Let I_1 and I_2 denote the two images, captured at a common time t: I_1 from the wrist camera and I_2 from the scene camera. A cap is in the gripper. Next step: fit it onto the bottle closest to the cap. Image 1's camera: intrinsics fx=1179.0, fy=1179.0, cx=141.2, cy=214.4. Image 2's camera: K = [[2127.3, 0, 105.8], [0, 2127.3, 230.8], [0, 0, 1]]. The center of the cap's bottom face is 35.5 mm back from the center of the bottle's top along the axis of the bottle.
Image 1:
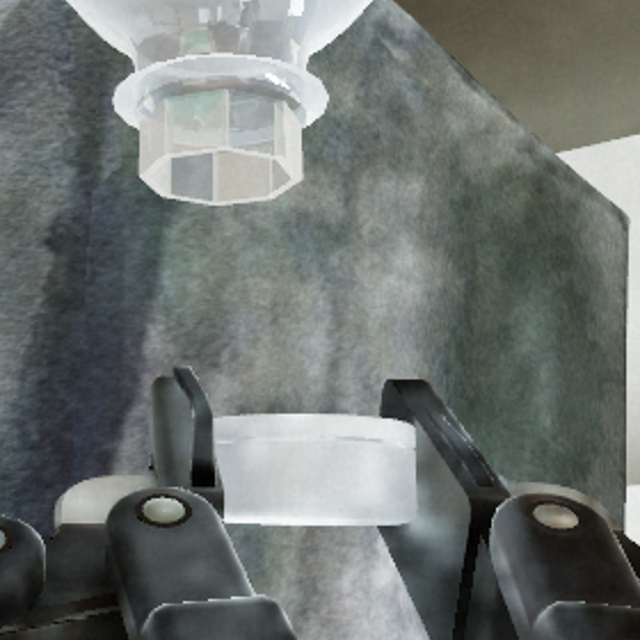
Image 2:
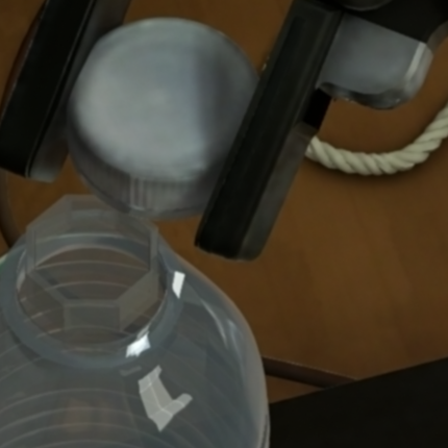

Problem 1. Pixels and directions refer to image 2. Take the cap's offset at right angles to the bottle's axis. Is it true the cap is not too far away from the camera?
Yes
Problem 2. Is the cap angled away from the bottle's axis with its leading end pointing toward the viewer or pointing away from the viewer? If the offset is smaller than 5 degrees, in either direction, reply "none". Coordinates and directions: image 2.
none
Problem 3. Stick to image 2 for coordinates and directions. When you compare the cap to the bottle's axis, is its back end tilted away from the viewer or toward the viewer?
toward
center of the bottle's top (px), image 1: (221, 178)
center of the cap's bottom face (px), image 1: (303, 426)
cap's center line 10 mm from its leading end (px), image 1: (304, 504)
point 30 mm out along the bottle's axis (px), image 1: (221, 385)
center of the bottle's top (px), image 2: (92, 250)
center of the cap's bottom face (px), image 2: (163, 138)
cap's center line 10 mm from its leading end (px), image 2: (164, 101)
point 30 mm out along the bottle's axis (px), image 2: (93, 143)
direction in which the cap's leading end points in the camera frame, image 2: [0.01, 0.50, 0.87]
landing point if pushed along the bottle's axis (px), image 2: (156, 265)
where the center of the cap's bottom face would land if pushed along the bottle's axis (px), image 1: (296, 176)
